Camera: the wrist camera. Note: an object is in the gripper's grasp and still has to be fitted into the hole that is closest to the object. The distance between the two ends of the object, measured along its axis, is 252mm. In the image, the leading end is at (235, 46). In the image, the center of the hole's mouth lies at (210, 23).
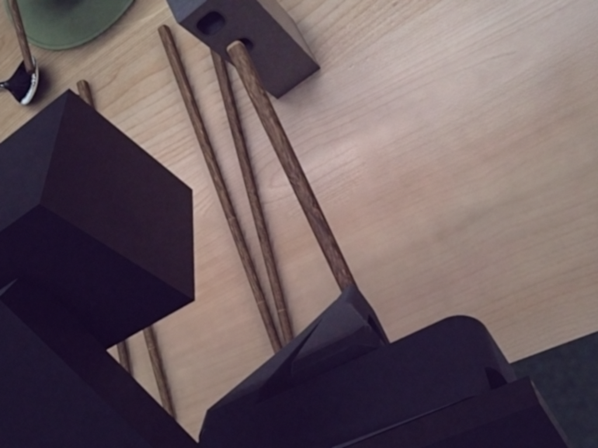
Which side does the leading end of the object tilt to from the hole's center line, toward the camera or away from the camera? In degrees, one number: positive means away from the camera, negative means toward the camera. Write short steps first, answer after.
If it were straight, the object would be seen about 53° from end-on
It's seen about 52° from end-on
Its rear end leans 53 - 52 = 1° toward the camera, so its leading end points away from the camera
Answer: 1
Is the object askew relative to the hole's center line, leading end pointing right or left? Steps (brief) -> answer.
Leading end at (235, 46)
50 mm back along its center line: (278, 139)
If it were straight, that would be at (282, 138)
The difference has a component of 3.8 px left
At about 2.44 px/mm, that's 3.8 / 2.44 = 1.6 mm
Its rear end leans asin(1.6 / 50) = 2° that way, so its leading end points right
Answer: Right
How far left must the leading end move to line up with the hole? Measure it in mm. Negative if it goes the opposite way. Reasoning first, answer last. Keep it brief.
Leading end at (235, 46), hole at (210, 23)
Gap along the axis ≈ 16.9 mm
Pushed straight in, it lands at (220, 18)
Its miss has a component of 10.7 px right
Scale that way ≈ 2.23 px/mm
Offset = 10.7 / 2.23 = 4.8 mm
Answer: 4.8
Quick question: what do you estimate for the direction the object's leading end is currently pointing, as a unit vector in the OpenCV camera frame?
[-0.39, -0.86, 0.32]
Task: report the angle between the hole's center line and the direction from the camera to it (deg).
50°
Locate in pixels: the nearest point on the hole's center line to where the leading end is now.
(225, 51)
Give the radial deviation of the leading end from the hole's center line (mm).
4.8 mm
